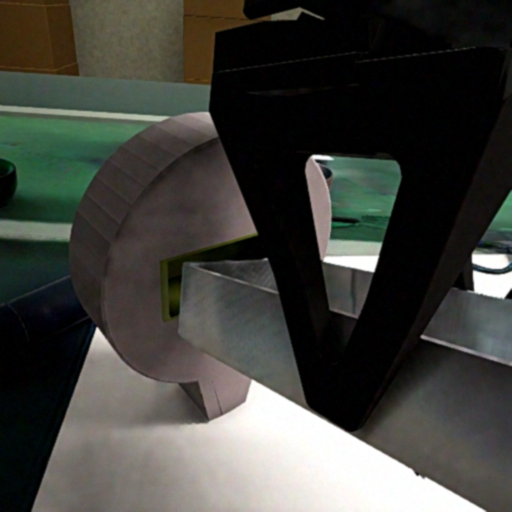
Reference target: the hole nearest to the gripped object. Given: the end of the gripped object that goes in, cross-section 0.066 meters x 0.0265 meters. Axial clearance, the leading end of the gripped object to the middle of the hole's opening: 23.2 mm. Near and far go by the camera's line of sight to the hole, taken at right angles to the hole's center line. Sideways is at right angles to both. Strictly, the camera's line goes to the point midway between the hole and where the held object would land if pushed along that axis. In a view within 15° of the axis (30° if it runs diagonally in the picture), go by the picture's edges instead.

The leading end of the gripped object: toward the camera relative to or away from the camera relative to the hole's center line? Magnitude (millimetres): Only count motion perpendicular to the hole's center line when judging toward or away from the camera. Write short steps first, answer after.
Leading end at (245,291), hole at (235,268)
Gap along the axis ≈ 23.2 mm
Pushed straight in, it lands at (213,266)
Its miss has a component of 18.9 px toward the camera
Scale that way ≈ 1.59 px/mm
Offset = 18.9 / 1.59 = 11.9 mm
So: Toward, 11.9 mm

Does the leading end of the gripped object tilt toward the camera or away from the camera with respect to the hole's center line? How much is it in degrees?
Away, 9°

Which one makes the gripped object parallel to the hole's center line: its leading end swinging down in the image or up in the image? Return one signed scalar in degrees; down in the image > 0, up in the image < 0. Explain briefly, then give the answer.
Leading end at (245,291)
50 mm back along its center line: (344,326)
If it were straight, that would be at (336,363)
The difference has a component of 34.0 px up in the image
At about 3.11 px/mm, that's 34.0 / 3.11 = 10.9 mm
Its back end leans asin(10.9 / 50) = 13° that way, so its leading end points down in the image
So: -13

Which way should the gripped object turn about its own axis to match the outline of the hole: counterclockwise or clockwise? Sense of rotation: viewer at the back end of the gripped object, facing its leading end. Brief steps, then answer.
Across its leading end, its midline runs from (242,323) to (247,259)
Matched to the hole, that would run from (248,321) to (241,260)
So it's rolled about 14° clockwise
So: Counterclockwise

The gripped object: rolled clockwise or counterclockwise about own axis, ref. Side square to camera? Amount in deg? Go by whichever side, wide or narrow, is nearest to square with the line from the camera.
Counterclockwise, 19°
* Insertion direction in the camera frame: [-0.61, -0.42, 0.67]
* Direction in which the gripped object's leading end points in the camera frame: [-0.65, -0.16, 0.75]
